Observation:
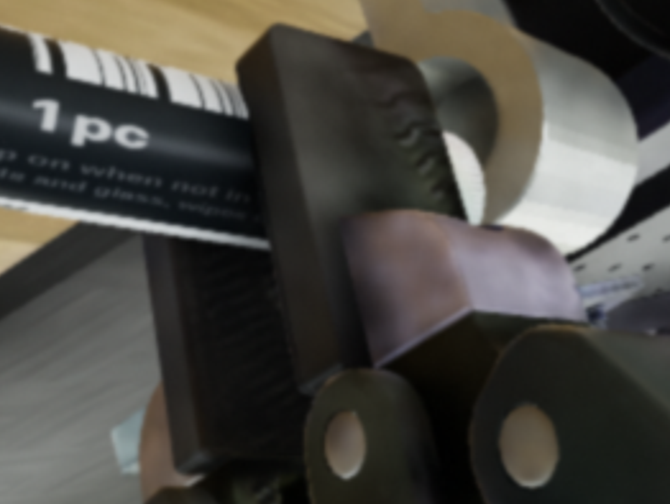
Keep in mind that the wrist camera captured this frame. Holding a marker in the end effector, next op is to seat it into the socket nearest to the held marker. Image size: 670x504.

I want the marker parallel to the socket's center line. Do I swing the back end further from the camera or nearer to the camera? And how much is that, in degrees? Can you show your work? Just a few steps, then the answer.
Leading end at (433, 204)
50 mm back along its center line: (66, 130)
If it were straight, that would be at (143, 152)
The difference has a component of 94.2 px further from the camera
At about 6.97 px/mm, that's 94.2 / 6.97 = 13.5 mm
Its back end leans asin(13.5 / 50) = 16° that way, so its leading end points nearer to the camera
So: nearer, 16 degrees
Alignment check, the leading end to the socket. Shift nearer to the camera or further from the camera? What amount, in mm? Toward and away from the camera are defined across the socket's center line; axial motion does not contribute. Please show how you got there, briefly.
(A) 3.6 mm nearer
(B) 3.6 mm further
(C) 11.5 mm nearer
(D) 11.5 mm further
Leading end at (433, 204), socket at (435, 125)
Gap along the axis ≈ 14.6 mm
Pushed straight in, it lands at (489, 214)
Its miss has a component of 72.2 px nearer to the camera
Scale that way ≈ 6.28 px/mm
Offset = 72.2 / 6.28 = 11.5 mm
So: D
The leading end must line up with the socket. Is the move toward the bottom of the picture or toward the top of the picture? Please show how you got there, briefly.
Leading end at (433, 204), socket at (435, 125)
Gap along the axis ≈ 14.6 mm
Pushed straight in, it lands at (489, 214)
Its miss has a component of 74.4 px toward the bottom of the picture
Scale that way ≈ 7.21 px/mm
Offset = 74.4 / 7.21 = 10.3 mm
So: up
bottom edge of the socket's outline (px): (420, 193)
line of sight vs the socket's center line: 33 degrees
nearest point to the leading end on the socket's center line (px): (378, 108)
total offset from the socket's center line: 15.4 mm
